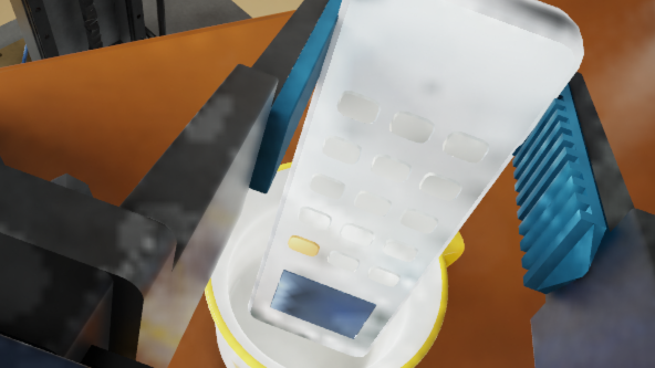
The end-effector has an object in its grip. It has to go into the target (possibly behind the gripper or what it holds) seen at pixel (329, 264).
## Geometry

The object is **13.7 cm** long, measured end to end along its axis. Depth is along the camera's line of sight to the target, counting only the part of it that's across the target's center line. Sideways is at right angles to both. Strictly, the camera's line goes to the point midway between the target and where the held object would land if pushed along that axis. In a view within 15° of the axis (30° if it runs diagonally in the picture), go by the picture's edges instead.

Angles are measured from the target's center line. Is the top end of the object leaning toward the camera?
No
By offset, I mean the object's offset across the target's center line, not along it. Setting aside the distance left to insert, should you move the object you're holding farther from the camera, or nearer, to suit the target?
Farther
